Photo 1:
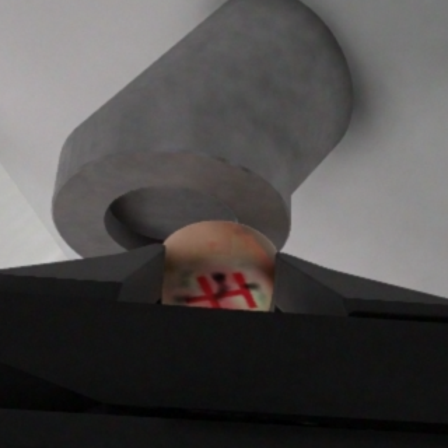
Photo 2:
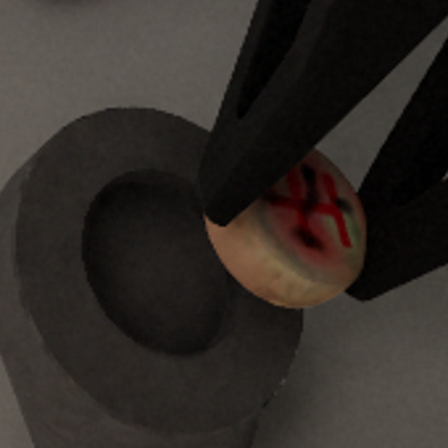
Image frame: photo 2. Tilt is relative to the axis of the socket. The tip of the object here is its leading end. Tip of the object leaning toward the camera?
Yes

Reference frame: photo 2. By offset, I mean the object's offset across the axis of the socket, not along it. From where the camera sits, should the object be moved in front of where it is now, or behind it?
in front

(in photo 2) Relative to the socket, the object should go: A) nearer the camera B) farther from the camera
A

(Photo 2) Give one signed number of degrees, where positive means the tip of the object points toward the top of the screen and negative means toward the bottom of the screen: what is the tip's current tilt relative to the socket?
-5
